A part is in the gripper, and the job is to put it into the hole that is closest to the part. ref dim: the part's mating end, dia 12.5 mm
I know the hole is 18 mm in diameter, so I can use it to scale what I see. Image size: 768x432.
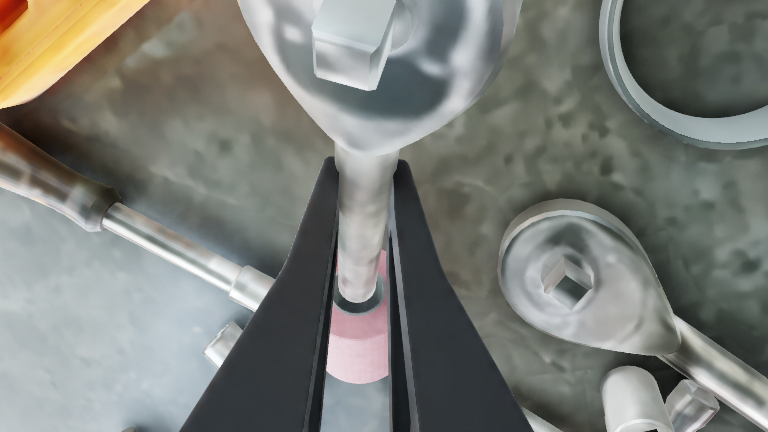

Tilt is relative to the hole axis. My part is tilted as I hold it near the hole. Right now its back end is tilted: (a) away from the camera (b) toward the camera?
b

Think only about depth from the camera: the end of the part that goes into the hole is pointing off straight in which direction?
Away from the camera

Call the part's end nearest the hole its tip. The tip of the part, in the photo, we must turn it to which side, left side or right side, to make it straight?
right

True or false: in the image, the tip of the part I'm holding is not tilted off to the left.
False

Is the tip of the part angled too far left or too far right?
Too far left
